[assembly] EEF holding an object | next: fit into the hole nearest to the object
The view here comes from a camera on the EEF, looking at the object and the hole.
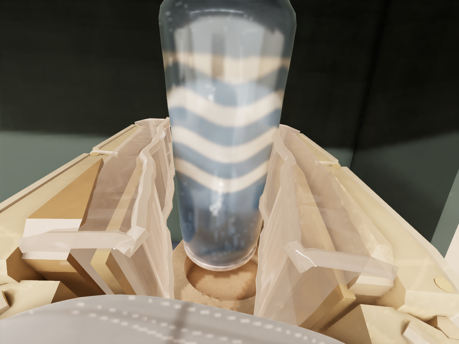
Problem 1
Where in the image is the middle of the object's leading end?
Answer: [220, 237]

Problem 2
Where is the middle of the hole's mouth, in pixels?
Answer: [228, 262]

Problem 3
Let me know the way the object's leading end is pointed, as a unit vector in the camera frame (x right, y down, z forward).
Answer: [-0.04, 0.86, 0.51]

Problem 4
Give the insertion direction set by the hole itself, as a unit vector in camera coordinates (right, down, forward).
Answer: [-0.05, 0.96, 0.28]

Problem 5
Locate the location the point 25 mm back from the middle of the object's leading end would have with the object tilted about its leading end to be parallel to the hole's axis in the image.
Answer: [221, 205]

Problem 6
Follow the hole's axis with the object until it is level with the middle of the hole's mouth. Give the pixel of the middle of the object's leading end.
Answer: [220, 246]

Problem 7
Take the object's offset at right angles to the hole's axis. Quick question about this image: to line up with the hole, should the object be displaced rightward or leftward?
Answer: It should be displaced rightward.

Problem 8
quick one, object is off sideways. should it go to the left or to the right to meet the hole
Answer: to the right

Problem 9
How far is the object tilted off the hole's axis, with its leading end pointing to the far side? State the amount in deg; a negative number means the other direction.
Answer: +14

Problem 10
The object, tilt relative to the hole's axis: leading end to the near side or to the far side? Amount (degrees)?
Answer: 14° to the far side

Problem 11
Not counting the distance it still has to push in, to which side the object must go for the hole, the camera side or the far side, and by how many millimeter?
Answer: To the camera side, 16.1 mm.

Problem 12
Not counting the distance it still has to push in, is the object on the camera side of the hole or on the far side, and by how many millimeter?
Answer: On the far side, 16.1 mm.

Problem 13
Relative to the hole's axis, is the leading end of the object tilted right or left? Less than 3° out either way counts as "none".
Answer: none

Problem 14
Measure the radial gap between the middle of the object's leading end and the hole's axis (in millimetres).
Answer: 17.2
